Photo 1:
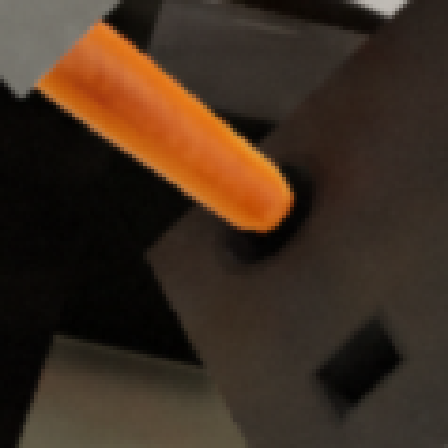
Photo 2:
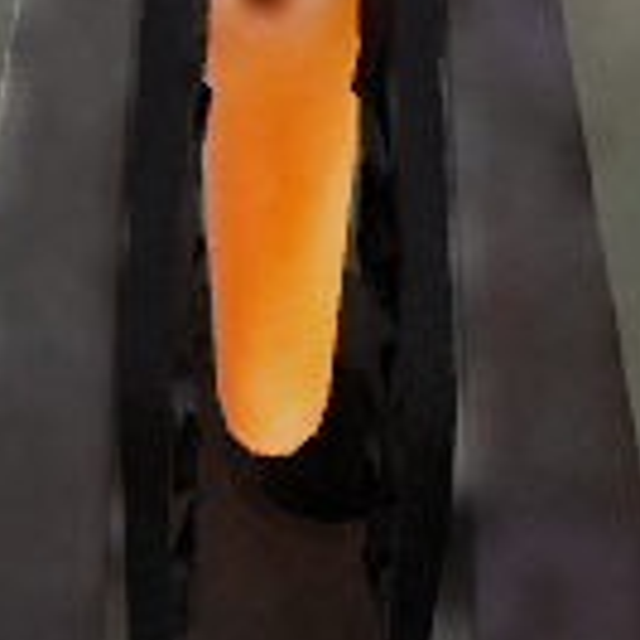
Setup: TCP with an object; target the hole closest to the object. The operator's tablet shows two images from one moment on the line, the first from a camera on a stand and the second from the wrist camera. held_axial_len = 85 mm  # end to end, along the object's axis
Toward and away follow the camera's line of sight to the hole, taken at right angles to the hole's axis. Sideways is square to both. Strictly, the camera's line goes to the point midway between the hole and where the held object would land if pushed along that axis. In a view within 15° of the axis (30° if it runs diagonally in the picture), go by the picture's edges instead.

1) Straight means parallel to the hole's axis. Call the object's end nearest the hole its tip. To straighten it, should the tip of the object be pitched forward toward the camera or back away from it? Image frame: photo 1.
The tip should be pitched back away from the camera.

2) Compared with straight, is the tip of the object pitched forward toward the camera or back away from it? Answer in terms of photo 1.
The tip is pitched forward toward the camera.

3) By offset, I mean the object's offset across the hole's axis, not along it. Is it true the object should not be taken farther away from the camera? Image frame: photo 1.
No

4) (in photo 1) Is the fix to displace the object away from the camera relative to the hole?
Yes

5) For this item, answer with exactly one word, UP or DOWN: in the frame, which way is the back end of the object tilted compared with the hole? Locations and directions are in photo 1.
DOWN

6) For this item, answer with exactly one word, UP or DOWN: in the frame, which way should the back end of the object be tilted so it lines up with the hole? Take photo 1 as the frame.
UP
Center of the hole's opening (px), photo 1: [269, 213]
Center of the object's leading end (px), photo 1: [273, 210]
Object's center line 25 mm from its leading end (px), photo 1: [96, 75]
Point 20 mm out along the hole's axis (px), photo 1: [139, 105]
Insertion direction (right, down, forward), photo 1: [0.63, 0.56, 0.53]
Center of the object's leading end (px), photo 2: [272, 423]
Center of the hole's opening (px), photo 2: [335, 442]
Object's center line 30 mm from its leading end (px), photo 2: [280, 87]
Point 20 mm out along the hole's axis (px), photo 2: [321, 239]
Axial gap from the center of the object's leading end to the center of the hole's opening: 2.5 mm
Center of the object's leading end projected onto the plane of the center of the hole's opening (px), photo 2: [274, 447]
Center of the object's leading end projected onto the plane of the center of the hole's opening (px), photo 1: [289, 223]

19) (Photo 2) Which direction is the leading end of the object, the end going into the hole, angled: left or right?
left

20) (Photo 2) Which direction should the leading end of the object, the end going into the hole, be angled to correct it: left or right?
right
